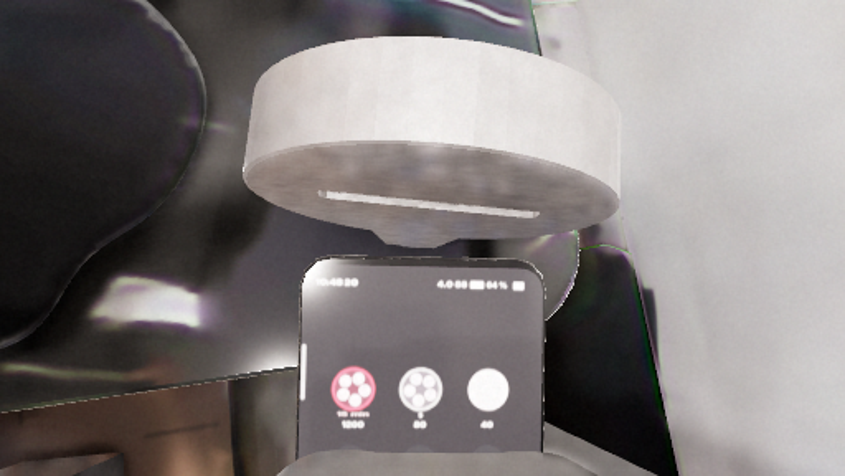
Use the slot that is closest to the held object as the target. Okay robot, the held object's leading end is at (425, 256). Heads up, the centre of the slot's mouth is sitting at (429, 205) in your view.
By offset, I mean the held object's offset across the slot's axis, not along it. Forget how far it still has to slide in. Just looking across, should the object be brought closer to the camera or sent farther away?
farther away

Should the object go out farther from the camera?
Yes

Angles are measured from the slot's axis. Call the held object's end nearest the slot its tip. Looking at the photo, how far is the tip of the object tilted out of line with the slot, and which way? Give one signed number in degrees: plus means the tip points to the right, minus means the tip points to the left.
-3°

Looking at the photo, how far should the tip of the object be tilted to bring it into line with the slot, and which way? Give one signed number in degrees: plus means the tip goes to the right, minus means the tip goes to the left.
3°

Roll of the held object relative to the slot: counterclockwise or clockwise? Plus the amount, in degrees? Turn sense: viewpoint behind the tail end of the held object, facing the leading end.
1 deg counterclockwise

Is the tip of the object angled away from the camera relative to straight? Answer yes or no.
no

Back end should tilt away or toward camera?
toward
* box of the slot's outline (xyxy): [318, 190, 539, 217]
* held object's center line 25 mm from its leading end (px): (423, 340)
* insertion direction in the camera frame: [0.08, -0.98, 0.18]
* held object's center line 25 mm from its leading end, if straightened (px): (418, 341)
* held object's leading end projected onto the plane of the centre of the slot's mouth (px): (430, 192)
